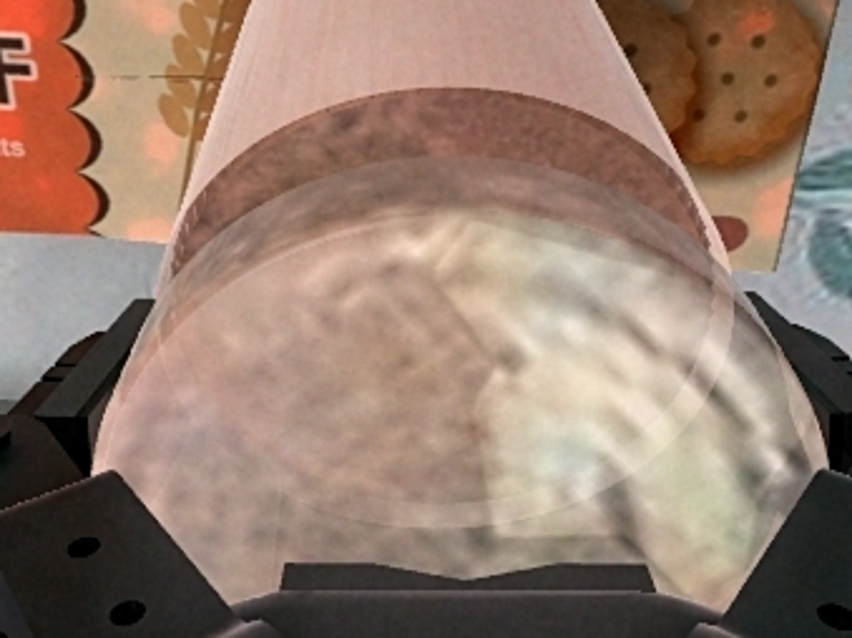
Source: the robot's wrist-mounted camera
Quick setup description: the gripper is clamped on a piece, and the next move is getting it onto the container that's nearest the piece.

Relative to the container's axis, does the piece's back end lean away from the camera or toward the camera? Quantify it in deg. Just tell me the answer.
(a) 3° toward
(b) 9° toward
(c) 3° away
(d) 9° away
b

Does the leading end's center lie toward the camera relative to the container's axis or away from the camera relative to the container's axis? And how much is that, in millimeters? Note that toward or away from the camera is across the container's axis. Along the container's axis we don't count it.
away, 4.1 mm
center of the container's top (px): (440, 324)
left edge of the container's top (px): (173, 340)
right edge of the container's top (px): (716, 308)
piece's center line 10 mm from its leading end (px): (453, 526)
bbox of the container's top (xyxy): [171, 88, 716, 507]
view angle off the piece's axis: 42°
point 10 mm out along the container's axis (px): (444, 380)
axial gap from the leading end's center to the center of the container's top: 18.8 mm
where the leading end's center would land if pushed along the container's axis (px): (440, 347)
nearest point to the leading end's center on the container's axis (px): (449, 436)
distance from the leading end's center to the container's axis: 4.1 mm
